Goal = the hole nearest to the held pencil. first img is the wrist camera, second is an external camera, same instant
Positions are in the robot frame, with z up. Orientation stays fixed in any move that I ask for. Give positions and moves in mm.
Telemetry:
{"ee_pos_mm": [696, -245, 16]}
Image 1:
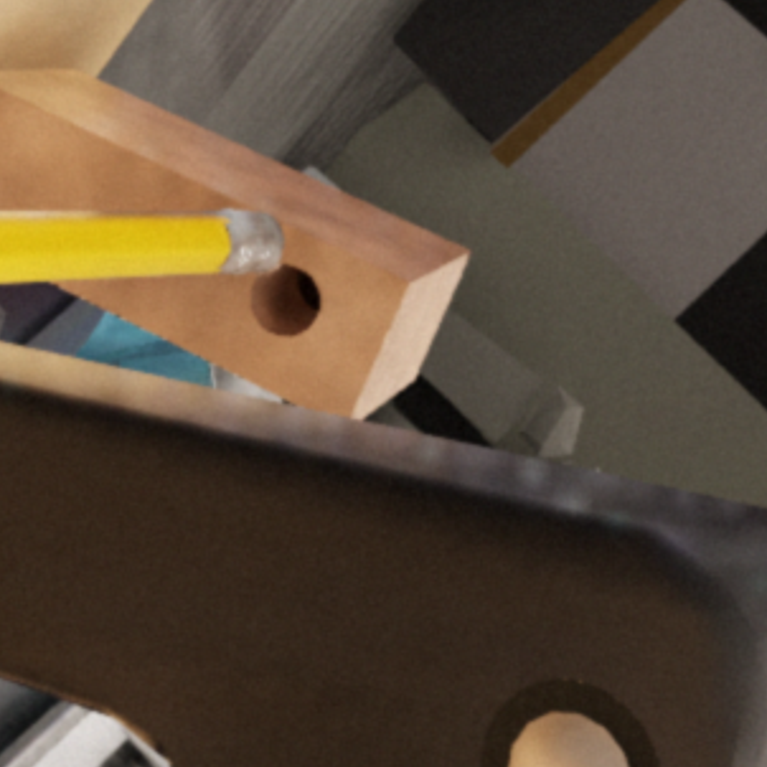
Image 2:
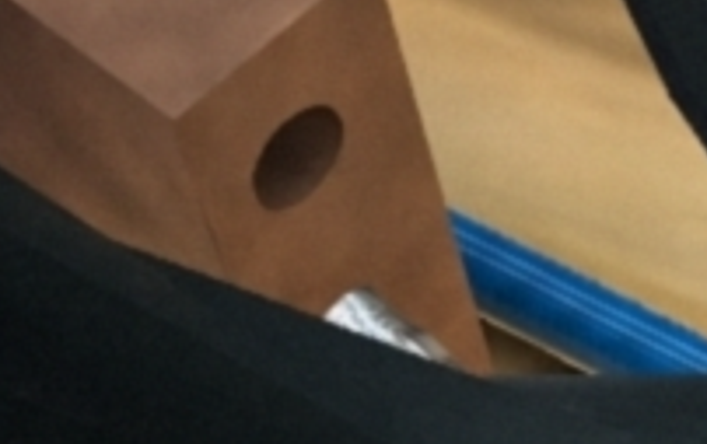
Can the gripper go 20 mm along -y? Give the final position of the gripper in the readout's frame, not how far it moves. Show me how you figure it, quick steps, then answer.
Now at [696, -245, 16]
Move by [0, -20, 0]
x: 696 + 0 = 696
y: -245 - 20 = -265
z: 16 + 0 = 16
Answer: [696, -265, 16]
